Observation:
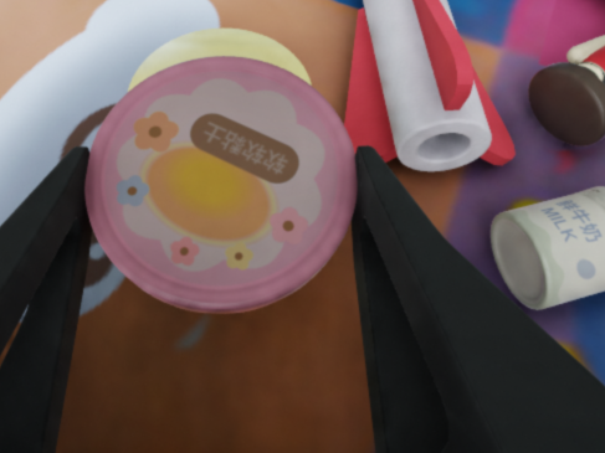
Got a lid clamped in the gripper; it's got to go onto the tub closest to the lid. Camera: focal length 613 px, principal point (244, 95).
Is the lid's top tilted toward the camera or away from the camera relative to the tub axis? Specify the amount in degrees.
6.7 degrees toward

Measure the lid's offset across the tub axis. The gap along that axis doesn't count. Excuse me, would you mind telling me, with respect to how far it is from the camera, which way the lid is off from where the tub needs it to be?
Too near the camera

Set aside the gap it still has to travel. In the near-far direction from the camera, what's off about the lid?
It's too near the camera.
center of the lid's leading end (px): (222, 182)
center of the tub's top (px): (219, 95)
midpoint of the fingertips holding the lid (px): (221, 165)
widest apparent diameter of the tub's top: 187 px
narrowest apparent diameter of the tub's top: 147 px
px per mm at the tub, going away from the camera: 2.9
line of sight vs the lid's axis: 23.0 degrees
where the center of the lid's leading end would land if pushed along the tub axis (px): (225, 211)
